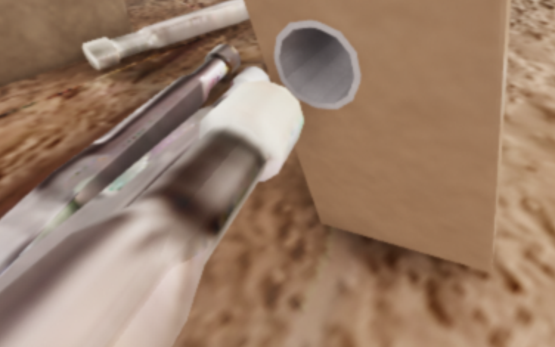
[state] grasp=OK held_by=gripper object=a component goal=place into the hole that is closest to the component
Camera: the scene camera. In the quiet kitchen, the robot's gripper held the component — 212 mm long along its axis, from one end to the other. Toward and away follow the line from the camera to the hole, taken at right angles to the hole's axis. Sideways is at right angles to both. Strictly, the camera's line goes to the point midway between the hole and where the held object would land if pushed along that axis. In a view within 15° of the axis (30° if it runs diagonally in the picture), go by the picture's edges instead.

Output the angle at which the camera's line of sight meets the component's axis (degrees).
39.1
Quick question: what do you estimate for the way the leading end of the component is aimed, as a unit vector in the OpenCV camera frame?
[0.26, -0.49, 0.83]
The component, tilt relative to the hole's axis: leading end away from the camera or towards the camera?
away
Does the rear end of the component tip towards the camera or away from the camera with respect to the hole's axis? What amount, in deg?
12.9° towards
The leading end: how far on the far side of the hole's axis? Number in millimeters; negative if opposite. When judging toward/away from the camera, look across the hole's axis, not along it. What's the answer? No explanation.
11.1
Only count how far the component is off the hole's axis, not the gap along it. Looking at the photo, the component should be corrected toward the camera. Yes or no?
Yes
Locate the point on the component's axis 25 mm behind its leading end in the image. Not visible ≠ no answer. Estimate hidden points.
[217, 174]
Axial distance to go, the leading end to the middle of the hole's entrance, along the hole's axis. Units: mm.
12.4 mm
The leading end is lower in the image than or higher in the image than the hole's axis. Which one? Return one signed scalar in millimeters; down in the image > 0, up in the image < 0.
0.7
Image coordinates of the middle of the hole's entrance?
[314, 68]
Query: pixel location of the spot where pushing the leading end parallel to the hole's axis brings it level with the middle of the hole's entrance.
[294, 89]
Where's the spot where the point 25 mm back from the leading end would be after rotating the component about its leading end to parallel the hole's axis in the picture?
[197, 175]
